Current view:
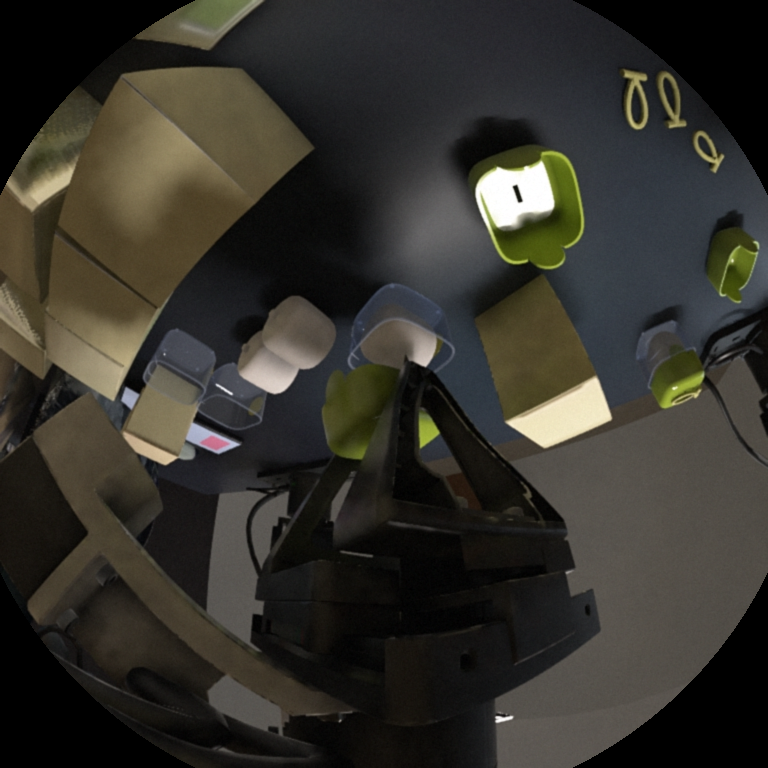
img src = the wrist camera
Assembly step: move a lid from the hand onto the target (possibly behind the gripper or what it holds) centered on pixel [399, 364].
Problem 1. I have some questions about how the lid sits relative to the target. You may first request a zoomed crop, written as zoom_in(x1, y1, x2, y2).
zoom_in(270, 270, 440, 440)
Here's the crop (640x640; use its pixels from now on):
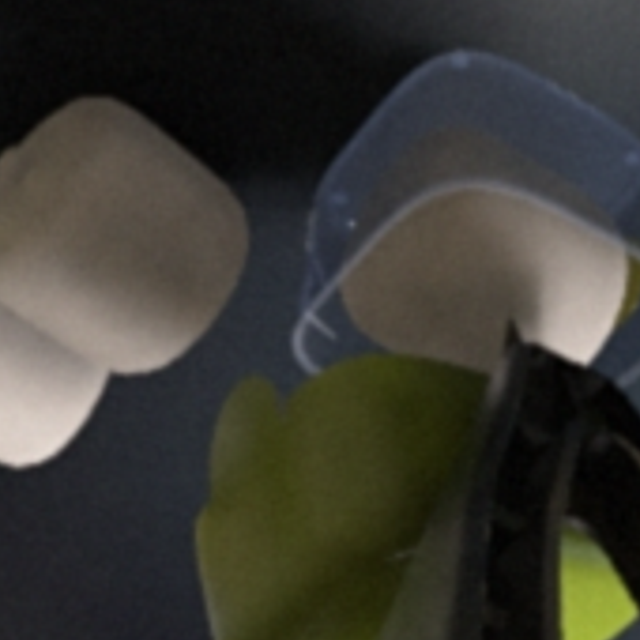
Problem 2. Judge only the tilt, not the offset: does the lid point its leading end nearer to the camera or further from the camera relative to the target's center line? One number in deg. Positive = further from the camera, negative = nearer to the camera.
3
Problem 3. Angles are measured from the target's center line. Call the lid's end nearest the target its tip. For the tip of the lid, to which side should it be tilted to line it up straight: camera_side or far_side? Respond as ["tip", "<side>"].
["tip", "camera_side"]
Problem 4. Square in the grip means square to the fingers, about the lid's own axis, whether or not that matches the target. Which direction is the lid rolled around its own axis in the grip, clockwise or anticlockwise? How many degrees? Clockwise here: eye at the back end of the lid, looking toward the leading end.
1° clockwise
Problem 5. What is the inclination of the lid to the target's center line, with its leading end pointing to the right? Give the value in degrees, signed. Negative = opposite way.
-12
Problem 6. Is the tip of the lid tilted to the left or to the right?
The tip is tilted to the left.
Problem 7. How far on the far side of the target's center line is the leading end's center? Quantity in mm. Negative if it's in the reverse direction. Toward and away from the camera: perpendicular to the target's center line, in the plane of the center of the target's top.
-3.3
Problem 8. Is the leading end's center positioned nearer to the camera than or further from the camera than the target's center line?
Nearer
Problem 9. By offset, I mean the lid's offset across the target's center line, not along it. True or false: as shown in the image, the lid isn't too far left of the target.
False
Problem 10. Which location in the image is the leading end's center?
(398, 431)
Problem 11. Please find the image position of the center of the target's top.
(486, 355)
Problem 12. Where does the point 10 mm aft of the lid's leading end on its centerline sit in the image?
(413, 497)
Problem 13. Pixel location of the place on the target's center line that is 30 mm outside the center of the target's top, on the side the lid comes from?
(494, 555)
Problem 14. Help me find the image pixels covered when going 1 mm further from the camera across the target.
4.7
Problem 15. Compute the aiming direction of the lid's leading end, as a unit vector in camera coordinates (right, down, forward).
[-0.20, -0.77, 0.60]
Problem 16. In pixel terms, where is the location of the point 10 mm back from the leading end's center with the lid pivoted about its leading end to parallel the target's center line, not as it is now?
(396, 501)
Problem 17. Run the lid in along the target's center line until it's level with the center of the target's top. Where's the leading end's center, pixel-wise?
(399, 341)
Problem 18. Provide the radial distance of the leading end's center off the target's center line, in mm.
11.9
